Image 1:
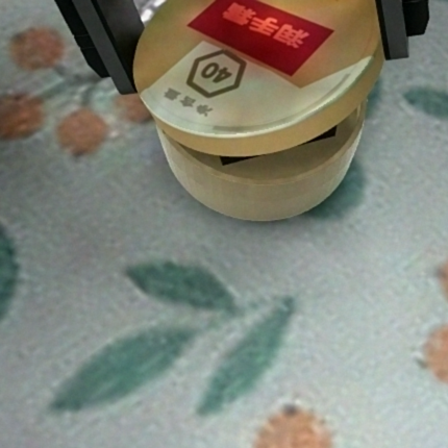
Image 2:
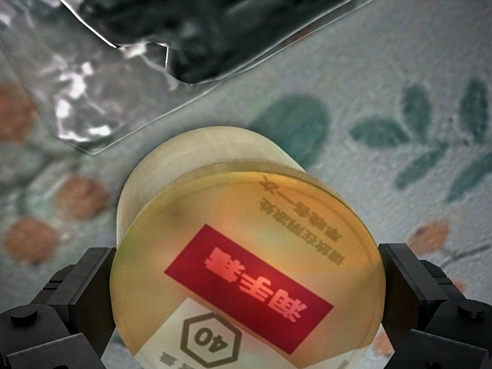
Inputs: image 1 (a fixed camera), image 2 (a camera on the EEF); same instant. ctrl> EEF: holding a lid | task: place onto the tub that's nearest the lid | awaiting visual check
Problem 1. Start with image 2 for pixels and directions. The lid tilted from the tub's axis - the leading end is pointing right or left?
right

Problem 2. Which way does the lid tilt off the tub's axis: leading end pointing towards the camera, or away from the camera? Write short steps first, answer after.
Leading end at [247, 282]
10 mm back along its center line: [247, 302]
If it were straight, that would be at [258, 305]
The difference has a component of 6.4 px towards the camera
At about 2.63 px/mm, that's 6.4 / 2.63 = 2.4 mm
Its tail end leans asin(2.4 / 10) = 14° that way, so its leading end points away from the camera
Answer: away
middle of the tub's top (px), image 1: [260, 90]
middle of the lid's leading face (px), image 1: [264, 61]
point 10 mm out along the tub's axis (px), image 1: [261, 70]
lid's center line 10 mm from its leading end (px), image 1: [254, 35]
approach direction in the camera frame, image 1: [-0.12, 0.36, 0.93]
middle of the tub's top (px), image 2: [232, 257]
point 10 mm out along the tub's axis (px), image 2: [242, 277]
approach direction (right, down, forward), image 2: [-0.29, -0.48, 0.83]
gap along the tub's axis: 13.2 mm
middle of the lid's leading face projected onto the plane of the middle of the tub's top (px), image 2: [235, 255]
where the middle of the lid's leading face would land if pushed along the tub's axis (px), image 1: [263, 88]
